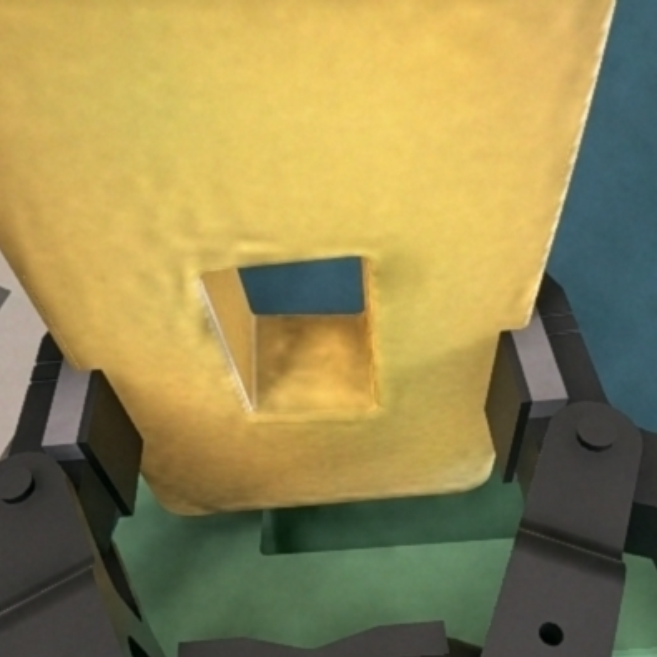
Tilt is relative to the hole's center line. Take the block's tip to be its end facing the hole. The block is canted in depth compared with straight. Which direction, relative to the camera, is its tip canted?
Away from the camera
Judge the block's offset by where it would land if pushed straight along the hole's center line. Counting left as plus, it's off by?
22.8 mm
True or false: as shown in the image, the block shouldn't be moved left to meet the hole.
True
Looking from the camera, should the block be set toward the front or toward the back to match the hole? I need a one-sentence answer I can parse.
It should be set toward the back.
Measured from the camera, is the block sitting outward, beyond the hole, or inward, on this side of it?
Inward
